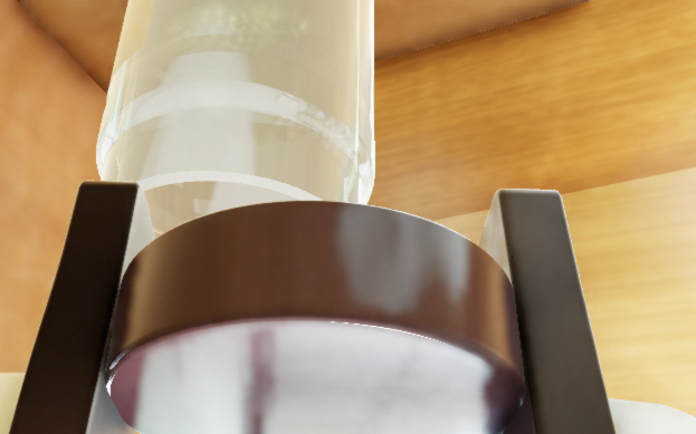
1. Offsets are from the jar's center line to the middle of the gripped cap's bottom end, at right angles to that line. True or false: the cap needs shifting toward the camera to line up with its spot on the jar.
False

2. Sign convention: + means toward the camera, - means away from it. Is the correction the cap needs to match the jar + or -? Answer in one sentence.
The correction is -.

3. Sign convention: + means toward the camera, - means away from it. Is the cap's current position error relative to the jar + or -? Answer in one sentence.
The error is +.

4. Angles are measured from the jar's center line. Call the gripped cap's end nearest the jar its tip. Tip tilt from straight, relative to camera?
4.4° away from the camera.

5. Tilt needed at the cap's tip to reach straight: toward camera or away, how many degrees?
Toward, 4.4°

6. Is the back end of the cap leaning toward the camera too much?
Yes

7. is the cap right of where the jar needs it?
yes
